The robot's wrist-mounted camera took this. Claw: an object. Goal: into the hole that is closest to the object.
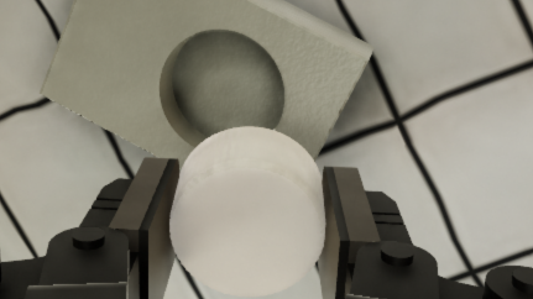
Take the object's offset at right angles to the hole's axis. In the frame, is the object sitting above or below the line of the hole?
Below
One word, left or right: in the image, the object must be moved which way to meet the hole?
left
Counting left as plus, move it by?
13.8 mm
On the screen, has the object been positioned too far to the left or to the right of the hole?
It has been positioned too far to the right.
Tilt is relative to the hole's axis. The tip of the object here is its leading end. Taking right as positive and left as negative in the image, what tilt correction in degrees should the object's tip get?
11°
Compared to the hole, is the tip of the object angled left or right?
Left.
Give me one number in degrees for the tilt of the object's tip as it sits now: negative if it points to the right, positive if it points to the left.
+11°
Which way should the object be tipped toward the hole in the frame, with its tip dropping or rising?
dropping
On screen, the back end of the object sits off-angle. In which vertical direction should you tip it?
Up
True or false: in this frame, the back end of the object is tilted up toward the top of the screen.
False
